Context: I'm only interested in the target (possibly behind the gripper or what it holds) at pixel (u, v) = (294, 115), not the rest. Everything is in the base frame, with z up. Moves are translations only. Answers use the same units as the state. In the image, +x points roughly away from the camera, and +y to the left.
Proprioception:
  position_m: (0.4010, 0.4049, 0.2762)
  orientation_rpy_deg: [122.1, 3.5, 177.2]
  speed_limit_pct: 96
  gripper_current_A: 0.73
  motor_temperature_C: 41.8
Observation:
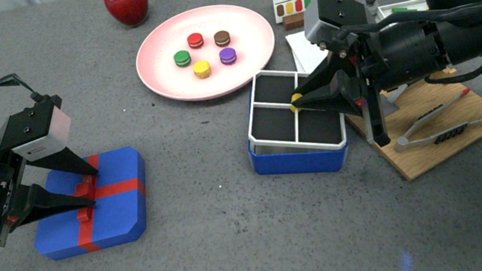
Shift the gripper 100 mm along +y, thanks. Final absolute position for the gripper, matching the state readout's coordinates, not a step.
(0.4010, 0.5049, 0.2762)
